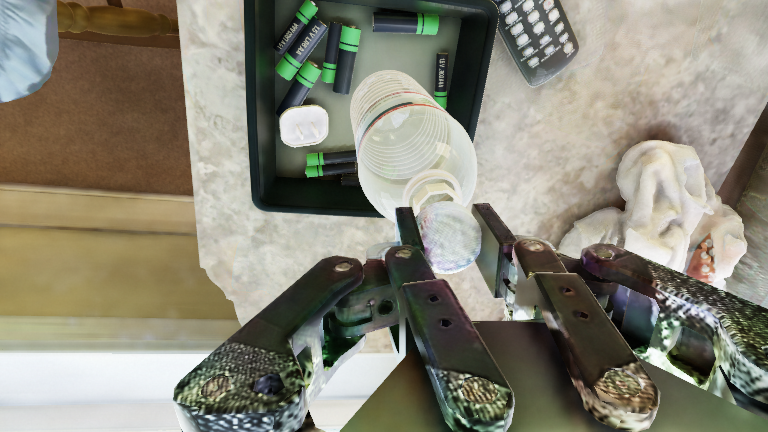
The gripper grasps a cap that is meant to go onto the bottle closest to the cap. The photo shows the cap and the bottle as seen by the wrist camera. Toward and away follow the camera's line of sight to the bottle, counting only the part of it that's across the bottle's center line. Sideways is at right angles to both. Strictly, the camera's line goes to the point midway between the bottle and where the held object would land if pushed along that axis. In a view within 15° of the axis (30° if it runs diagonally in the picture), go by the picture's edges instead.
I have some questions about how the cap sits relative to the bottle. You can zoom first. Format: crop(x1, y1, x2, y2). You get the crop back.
crop(360, 150, 490, 280)
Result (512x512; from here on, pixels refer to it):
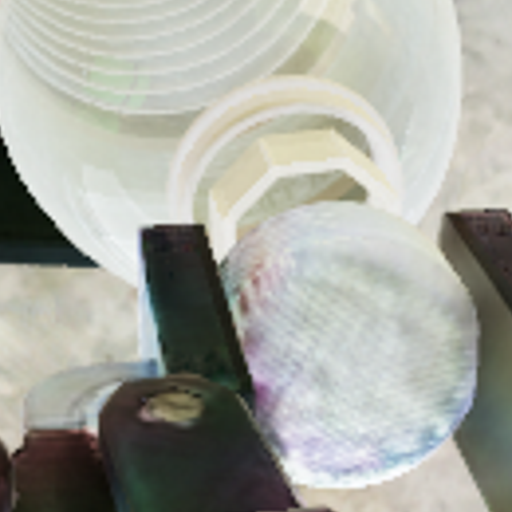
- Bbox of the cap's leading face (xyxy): [196, 201, 459, 447]
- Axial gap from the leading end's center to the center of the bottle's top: 20.0 mm
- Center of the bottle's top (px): [311, 242]
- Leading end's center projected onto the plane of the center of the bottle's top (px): [284, 236]
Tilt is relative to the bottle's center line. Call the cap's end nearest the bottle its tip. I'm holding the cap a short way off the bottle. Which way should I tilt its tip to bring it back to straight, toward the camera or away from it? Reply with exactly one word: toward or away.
toward
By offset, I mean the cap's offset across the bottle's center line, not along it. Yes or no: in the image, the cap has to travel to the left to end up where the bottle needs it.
No
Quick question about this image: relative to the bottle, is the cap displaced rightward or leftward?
It's displaced leftward.
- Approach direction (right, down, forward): [-0.11, -0.47, 0.87]
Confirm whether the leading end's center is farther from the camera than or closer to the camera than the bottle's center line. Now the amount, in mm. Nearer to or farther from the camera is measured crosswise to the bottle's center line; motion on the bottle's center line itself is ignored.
2.2 mm closer
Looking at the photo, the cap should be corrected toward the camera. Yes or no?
No
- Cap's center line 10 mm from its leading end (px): [348, 367]
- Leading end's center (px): [327, 327]
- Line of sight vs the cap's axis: 25°
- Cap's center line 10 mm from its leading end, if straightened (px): [353, 381]
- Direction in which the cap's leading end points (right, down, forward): [-0.06, -0.33, 0.94]
